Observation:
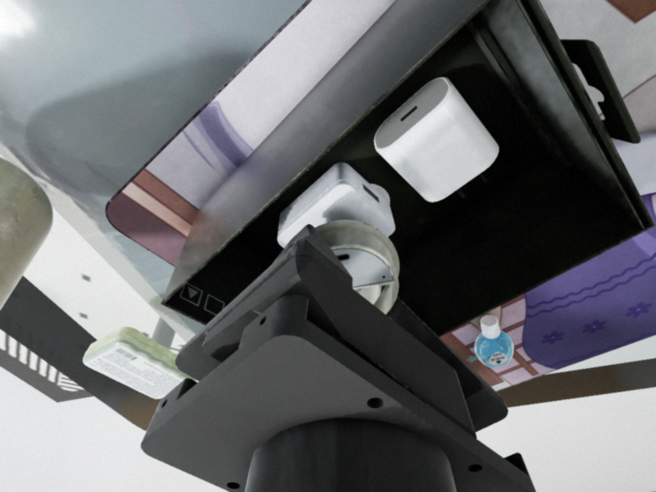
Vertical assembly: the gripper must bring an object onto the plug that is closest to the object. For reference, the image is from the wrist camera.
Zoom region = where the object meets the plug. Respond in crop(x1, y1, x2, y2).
crop(240, 140, 440, 340)
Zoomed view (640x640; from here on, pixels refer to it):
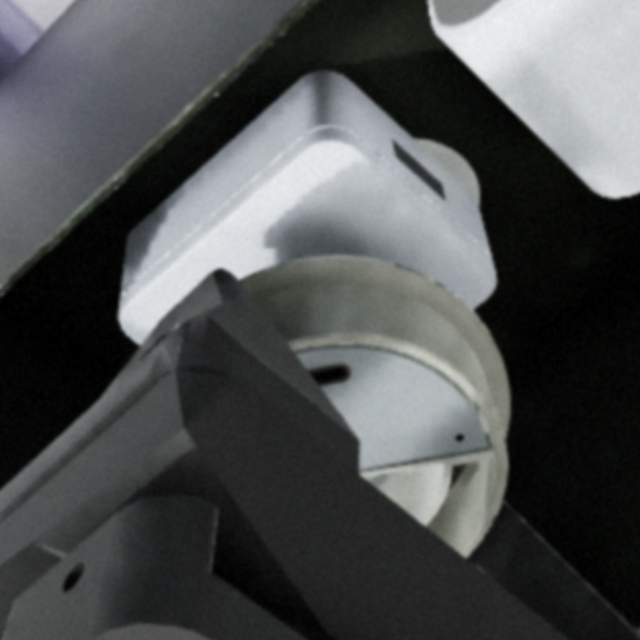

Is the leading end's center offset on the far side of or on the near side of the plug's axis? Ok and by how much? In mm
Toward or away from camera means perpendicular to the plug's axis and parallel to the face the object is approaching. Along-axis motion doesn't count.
Far side, 6 mm

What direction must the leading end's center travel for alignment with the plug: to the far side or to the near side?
Near side

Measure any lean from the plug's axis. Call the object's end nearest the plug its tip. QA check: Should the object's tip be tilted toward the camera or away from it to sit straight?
The tip should be tilted 12° toward the camera.
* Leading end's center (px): (330, 414)
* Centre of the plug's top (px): (306, 304)
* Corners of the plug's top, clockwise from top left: (101, 323), (331, 124), (513, 284), (285, 447)
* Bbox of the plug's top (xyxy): [101, 124, 513, 447]
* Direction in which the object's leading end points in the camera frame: [-0.03, -0.48, 0.88]

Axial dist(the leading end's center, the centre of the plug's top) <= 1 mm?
No
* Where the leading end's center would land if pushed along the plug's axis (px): (323, 329)
